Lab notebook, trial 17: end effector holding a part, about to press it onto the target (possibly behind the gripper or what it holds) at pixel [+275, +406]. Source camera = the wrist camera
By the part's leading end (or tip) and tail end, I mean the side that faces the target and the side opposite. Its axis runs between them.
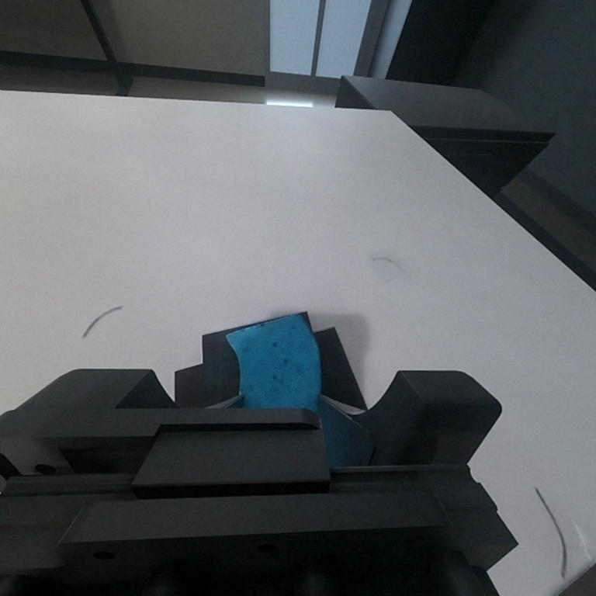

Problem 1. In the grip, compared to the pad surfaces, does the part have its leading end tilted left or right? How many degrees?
Left, 2°
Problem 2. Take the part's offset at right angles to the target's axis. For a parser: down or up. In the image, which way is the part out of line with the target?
up
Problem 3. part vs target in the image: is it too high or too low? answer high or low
high
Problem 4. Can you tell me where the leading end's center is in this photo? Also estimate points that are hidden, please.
x=279, y=392
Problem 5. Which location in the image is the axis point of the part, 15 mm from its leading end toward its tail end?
x=280, y=389
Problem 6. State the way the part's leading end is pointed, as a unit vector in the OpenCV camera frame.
[-0.10, 0.51, 0.85]
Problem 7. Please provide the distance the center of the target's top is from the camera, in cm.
18.8 cm
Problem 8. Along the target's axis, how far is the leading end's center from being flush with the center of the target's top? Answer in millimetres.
Hard to tell from nearly end-on: about 0 to 17 mm. A look from the side would help.
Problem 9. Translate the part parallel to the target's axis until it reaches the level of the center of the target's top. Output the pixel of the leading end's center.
x=279, y=392
